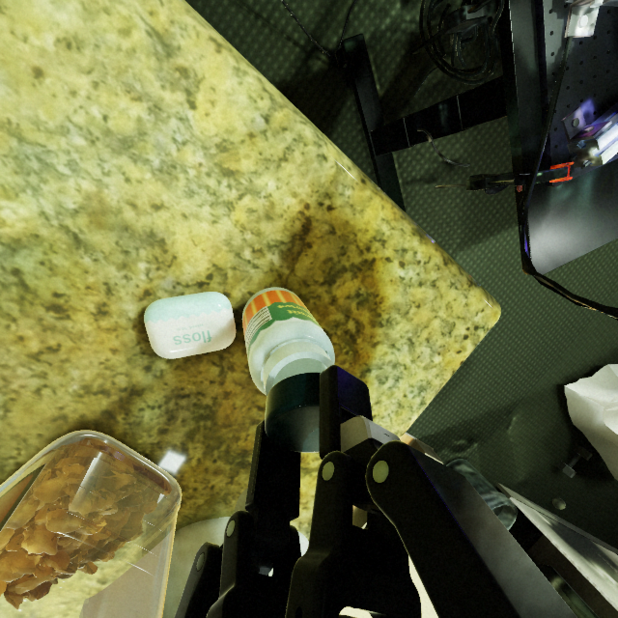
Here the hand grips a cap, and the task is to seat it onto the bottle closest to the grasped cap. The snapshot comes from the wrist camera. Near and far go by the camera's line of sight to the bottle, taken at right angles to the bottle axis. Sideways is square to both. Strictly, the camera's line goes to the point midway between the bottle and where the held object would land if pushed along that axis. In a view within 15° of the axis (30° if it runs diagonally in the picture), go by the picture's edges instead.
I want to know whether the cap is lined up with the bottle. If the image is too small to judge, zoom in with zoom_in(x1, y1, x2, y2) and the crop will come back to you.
zoom_in(220, 290, 390, 460)
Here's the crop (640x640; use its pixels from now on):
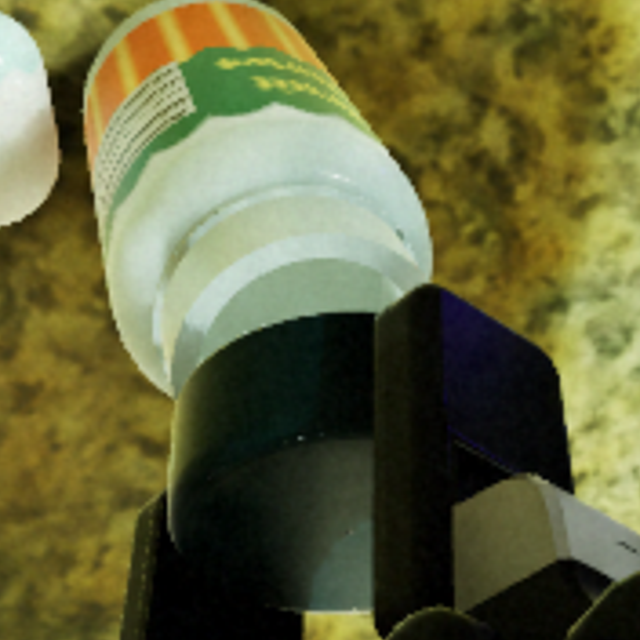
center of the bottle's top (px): (311, 361)
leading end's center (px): (344, 418)
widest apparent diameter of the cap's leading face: 339 px
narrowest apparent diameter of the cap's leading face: 201 px
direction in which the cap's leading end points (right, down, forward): [-0.04, -0.64, 0.77]
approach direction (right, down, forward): [-0.25, -0.31, 0.92]
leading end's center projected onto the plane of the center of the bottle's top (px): (305, 331)
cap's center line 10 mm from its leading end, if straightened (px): (366, 470)

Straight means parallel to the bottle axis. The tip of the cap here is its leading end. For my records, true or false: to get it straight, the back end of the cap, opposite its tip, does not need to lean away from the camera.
True

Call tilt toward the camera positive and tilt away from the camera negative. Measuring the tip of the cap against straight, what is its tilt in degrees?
+16°

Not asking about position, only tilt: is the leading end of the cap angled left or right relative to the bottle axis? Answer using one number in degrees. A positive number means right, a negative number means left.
17

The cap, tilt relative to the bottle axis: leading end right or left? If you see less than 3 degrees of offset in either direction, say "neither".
right

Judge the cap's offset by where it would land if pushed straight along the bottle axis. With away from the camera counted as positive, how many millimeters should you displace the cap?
5 mm

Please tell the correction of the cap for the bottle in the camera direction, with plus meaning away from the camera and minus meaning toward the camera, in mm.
+5 mm
